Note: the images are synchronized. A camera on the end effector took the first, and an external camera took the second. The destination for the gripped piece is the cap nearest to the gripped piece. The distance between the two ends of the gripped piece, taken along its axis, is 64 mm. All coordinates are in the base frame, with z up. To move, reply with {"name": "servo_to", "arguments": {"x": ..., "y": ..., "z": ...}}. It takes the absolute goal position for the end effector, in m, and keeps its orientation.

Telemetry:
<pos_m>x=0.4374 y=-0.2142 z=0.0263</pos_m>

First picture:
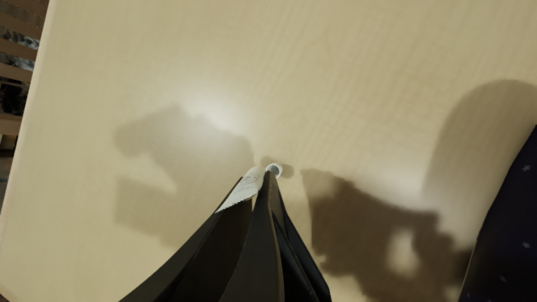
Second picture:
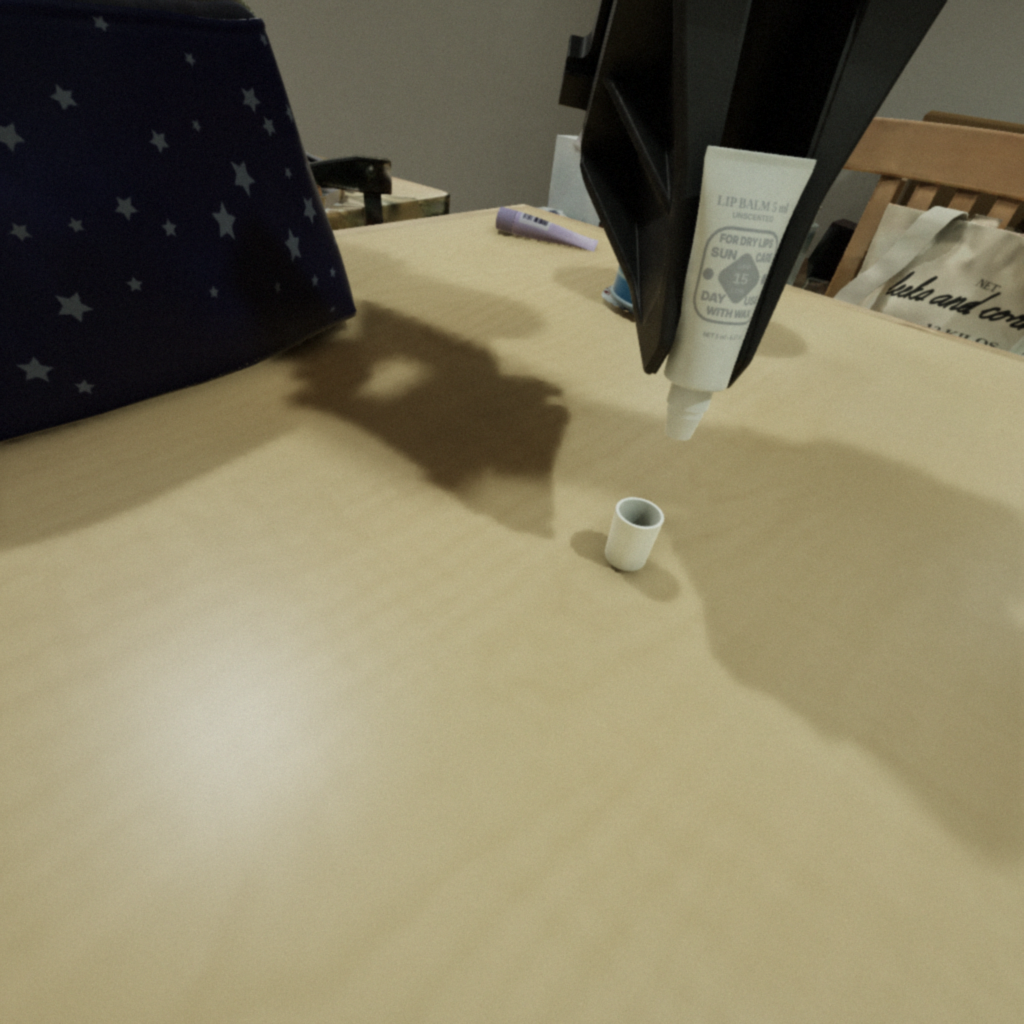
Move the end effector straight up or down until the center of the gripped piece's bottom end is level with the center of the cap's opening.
{"name": "servo_to", "arguments": {"x": 0.4374, "y": -0.2142, "z": -0.0047}}
